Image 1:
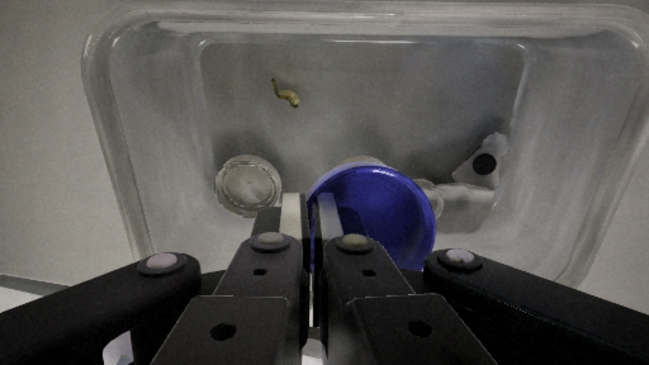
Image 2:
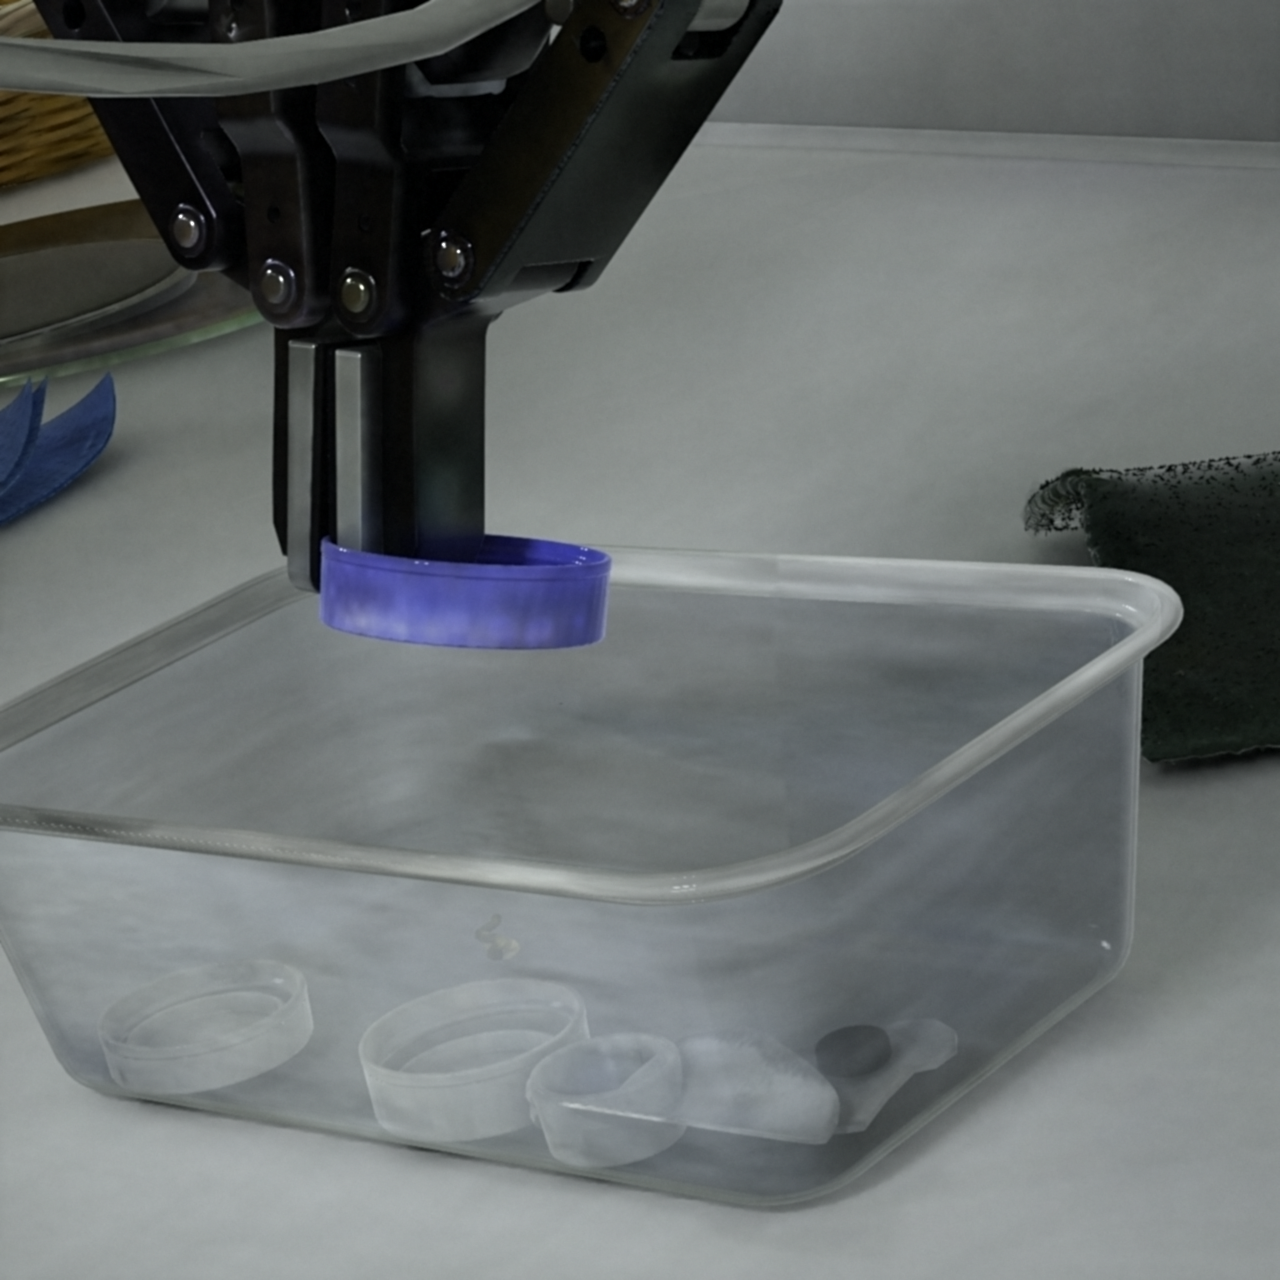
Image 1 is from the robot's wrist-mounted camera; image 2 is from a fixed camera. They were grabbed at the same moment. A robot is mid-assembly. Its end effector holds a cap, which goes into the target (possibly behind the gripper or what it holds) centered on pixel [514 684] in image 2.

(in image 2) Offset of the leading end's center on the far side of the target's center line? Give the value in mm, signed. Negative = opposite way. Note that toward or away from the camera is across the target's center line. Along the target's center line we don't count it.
-3.1
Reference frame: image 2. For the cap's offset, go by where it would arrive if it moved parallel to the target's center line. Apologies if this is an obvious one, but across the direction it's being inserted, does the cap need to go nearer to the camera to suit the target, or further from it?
further
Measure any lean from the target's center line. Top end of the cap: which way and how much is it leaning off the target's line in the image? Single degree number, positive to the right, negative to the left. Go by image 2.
15°
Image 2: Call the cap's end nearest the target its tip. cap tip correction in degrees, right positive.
15
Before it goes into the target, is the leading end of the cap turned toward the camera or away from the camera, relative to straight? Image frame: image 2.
toward
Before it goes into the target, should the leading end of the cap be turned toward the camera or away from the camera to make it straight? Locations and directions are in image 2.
away
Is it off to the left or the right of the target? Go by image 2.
left
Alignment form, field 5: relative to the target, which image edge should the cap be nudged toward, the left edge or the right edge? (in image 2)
Right edge
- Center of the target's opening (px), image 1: [365, 190]
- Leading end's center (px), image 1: [361, 222]
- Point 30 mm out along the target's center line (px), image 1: [374, 246]
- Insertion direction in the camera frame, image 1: [0.02, -0.48, 0.88]
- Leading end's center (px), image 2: [462, 629]
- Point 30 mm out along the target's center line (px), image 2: [472, 483]
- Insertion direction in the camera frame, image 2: [0.19, 0.93, 0.30]
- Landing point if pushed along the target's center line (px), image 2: [477, 699]
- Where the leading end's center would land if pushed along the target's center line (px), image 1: [359, 205]
